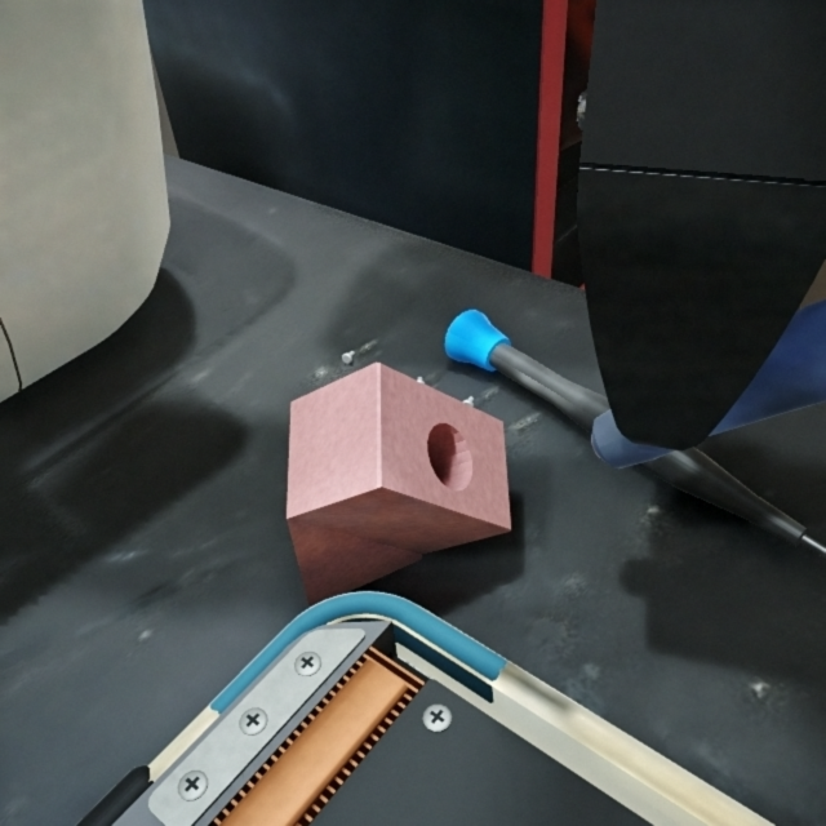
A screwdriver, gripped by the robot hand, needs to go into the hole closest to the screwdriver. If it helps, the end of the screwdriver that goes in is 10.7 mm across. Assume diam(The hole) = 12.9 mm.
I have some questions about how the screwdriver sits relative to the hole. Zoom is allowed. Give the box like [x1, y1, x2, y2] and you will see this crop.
[326, 210, 826, 710]
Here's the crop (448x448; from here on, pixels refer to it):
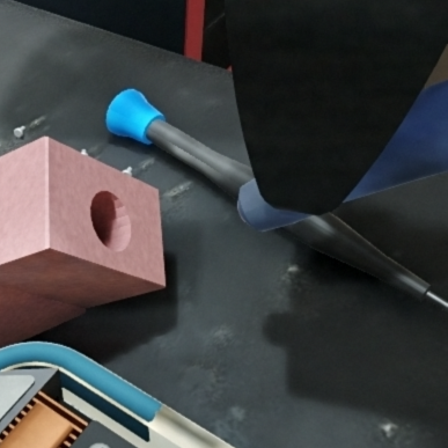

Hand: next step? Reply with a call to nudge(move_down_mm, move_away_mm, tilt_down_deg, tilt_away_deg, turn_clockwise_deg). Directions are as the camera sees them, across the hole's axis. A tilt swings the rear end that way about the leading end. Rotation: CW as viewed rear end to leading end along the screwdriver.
nudge(-6.5, -5.4, 5, -5, 0)
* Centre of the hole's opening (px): (111, 220)
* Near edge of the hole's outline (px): (92, 226)
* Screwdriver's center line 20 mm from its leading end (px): (342, 170)
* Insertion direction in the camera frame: [-0.74, 0.30, 0.60]
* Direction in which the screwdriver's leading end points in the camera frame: [-0.75, 0.39, 0.53]
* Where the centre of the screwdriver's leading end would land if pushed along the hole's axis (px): (135, 246)
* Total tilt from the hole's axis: 7°
